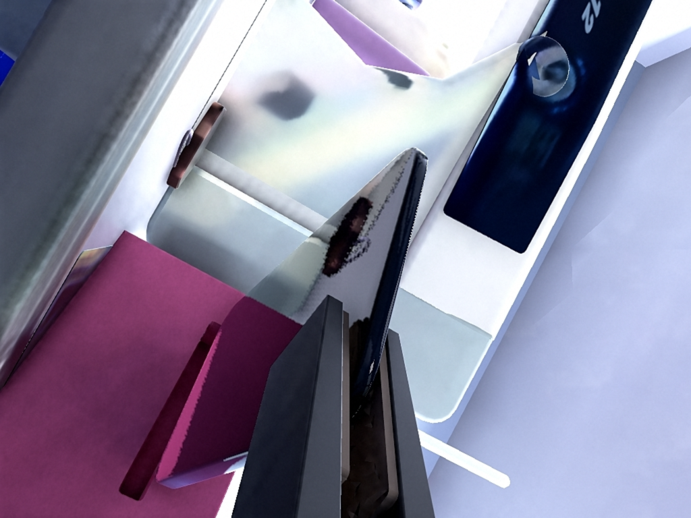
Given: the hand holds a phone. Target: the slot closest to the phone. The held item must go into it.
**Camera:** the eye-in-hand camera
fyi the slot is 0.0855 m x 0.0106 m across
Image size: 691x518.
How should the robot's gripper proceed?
Swing the phone's rear end 5 degrees left and 6 degrees up in the image, pivoting on its leading end. Turn it 4 degrees clockwise, as seen from its rear end. Move the phone 7.2 mm left and 3.3 mm down in the image. Then guide it straight in.
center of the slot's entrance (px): (180, 401)
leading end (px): (199, 393)
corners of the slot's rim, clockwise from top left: (211, 319), (230, 329), (141, 502), (116, 491)
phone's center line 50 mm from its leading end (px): (239, 365)
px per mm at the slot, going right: 2.3
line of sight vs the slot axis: 20 degrees
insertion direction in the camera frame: [-0.43, 0.50, 0.75]
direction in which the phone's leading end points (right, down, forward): [-0.50, 0.40, 0.77]
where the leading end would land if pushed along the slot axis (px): (197, 396)
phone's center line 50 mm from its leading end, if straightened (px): (230, 350)
